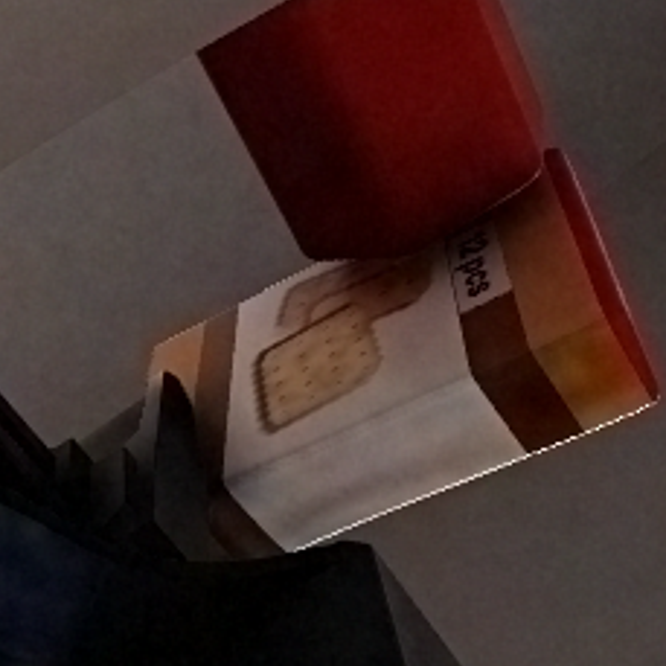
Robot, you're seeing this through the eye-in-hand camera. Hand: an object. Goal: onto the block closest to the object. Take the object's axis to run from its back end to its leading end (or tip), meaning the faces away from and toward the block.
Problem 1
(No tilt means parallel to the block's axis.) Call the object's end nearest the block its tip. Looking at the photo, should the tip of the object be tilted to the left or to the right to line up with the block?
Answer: To the right.

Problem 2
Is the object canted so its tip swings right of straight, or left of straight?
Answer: Left

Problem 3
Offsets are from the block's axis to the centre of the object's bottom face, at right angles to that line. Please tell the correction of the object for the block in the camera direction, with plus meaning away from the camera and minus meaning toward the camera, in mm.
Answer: +20.2 mm

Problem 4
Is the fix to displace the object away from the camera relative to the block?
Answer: Yes

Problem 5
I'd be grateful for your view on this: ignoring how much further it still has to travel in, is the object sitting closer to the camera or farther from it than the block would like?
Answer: closer

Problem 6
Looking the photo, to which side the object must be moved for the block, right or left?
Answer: Right

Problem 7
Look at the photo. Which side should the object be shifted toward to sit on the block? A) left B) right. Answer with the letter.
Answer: B

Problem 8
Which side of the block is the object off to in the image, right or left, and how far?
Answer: Left, 21.0 mm
